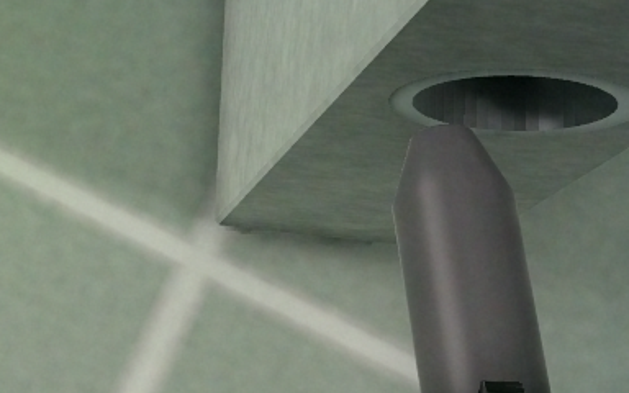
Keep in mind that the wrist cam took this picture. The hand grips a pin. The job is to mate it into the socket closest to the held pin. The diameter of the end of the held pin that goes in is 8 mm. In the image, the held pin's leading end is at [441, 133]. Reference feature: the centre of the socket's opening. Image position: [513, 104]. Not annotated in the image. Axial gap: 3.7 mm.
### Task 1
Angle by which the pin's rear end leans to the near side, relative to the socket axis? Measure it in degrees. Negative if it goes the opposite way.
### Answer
5
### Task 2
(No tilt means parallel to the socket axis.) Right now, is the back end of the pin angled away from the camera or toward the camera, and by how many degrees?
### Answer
Toward the camera, 5 degrees
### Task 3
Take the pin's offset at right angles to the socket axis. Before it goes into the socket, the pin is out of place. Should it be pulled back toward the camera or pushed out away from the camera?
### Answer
Pushed out
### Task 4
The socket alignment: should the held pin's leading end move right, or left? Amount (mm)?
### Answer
Right, 5 mm
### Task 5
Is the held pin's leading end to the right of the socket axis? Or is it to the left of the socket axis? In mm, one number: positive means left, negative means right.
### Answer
5
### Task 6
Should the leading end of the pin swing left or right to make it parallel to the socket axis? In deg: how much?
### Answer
Right, 9°
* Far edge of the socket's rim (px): [511, 130]
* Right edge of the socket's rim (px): [618, 106]
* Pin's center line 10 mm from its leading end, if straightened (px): [439, 275]
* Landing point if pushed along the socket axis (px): [441, 82]
